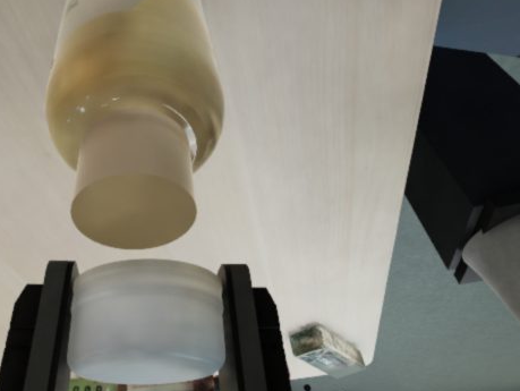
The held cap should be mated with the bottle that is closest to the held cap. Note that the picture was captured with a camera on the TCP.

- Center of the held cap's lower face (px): [148, 288]
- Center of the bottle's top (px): [134, 215]
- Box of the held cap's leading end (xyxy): [72, 258, 221, 311]
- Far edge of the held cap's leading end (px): [147, 311]
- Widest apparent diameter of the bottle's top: 127 px
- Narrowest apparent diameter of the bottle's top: 77 px
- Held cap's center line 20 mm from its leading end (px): [147, 367]
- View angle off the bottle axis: 53 degrees
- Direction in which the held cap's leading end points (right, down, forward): [-0.03, -0.80, 0.60]
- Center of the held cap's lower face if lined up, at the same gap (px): [133, 264]
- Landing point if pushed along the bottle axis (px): [147, 241]
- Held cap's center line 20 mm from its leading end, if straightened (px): [148, 364]
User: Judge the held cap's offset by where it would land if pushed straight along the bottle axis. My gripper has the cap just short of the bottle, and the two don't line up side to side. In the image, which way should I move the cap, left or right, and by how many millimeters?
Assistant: Left, 3.9 mm
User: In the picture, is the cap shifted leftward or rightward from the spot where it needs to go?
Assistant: It's shifted rightward.
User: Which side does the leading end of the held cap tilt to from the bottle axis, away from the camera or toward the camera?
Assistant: Toward
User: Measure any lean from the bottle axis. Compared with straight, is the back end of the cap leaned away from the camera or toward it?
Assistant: Away from the camera
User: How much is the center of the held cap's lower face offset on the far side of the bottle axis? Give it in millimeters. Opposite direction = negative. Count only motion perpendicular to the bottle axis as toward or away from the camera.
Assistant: 13.1
